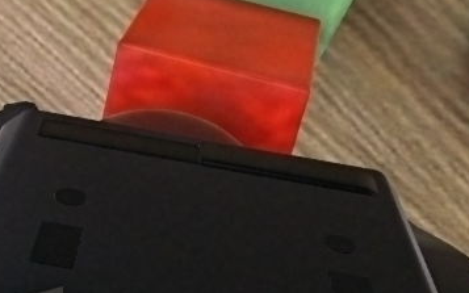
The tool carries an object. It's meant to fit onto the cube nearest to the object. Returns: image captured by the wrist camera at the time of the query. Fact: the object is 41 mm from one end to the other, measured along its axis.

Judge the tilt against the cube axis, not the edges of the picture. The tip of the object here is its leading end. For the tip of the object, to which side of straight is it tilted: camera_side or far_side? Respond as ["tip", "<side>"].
["tip", "camera_side"]

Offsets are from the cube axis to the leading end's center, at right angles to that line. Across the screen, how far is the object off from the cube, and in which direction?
2.7 mm to the left

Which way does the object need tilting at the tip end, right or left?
Right

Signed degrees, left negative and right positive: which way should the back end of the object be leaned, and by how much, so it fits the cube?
-9°

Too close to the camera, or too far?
Too far.
